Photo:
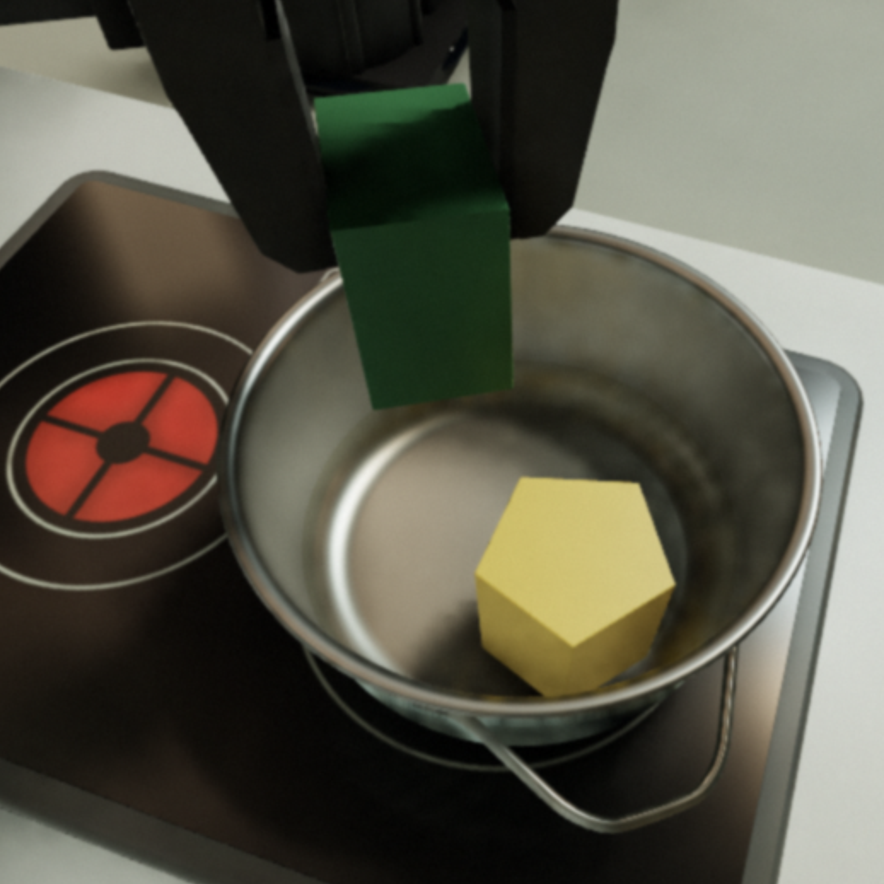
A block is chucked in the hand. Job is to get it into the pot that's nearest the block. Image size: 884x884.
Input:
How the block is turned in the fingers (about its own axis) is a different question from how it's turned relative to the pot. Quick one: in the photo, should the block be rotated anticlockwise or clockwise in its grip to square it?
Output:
It should be rotated anticlockwise in its grip.

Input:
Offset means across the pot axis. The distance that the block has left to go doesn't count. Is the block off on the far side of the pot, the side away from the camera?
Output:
Yes

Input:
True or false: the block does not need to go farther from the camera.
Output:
True

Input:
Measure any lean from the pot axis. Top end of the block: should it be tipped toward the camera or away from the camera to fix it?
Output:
toward

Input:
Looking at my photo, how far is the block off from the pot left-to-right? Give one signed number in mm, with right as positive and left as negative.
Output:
-17.1 mm
